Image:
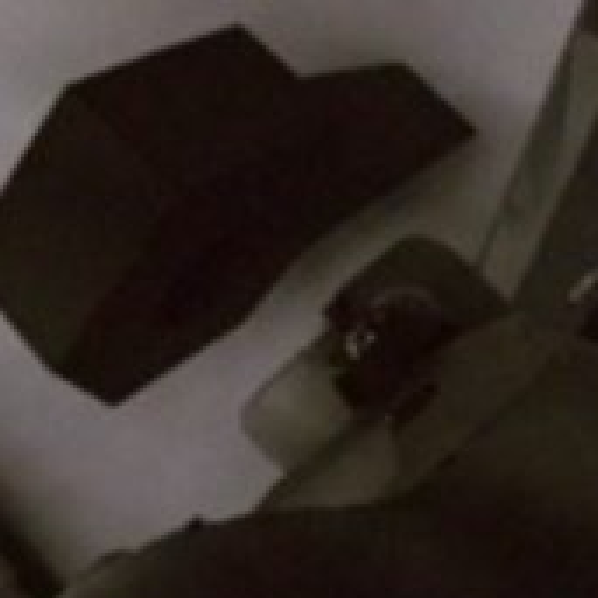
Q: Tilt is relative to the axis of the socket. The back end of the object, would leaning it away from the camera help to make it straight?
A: No
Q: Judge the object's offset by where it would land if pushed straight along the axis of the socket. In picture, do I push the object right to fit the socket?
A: Yes
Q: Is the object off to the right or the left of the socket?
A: It's off to the left.
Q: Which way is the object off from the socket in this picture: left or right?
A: left
